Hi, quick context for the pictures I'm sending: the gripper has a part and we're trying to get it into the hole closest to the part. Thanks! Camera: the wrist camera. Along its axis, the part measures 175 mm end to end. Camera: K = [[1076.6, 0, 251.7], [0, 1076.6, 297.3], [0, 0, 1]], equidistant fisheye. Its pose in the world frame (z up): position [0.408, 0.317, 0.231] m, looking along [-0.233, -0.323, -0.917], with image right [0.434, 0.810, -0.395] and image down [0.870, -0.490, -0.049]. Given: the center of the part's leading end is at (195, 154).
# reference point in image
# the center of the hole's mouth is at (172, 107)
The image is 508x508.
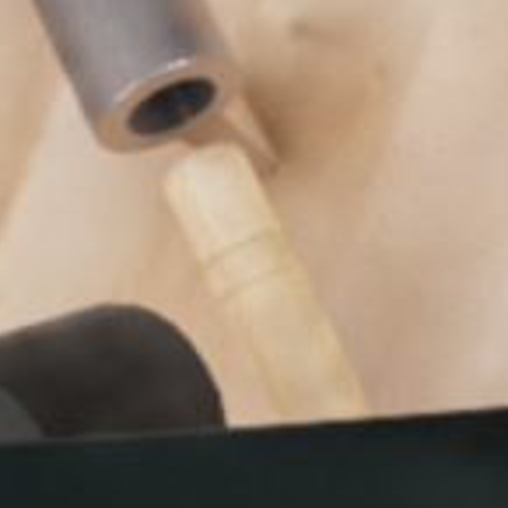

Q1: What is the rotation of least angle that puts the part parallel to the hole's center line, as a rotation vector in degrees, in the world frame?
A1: [0, -11, 4]

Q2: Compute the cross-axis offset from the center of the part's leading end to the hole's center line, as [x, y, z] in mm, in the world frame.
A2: [0.0, 4.1, 12.1]

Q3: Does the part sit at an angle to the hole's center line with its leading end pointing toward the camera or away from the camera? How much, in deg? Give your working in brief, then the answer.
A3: If it were straight, the part would be seen about 68° from end-on
It's seen about 80° from end-on
Its rear end leans 80 - 68 = 12° away from the camera, so its leading end points toward the camera
So: Toward, 12°

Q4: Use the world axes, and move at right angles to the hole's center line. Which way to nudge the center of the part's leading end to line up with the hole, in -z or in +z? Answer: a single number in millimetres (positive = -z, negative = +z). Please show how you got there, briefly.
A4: Move right ≈ 0.0 mm, along [0.00, 0.95, -0.32]
Move away from the camera ≈ -12.7 mm, along [0.00, -0.32, -0.95]
z: 0.0 × -0.32 + -12.7 × -0.95 = 12.1 mm
So: -12.1

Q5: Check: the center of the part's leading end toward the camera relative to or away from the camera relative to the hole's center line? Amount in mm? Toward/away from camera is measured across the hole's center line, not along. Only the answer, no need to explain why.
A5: Away, 12.7 mm

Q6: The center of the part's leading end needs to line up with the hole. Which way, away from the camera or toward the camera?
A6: Toward
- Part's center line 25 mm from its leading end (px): (254, 271)
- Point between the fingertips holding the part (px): (367, 473)
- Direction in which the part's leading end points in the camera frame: [-0.45, -0.89, 0.04]
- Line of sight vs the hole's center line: 66°
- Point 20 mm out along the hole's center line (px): (218, 200)
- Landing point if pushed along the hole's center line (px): (184, 132)
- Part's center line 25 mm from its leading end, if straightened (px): (252, 267)
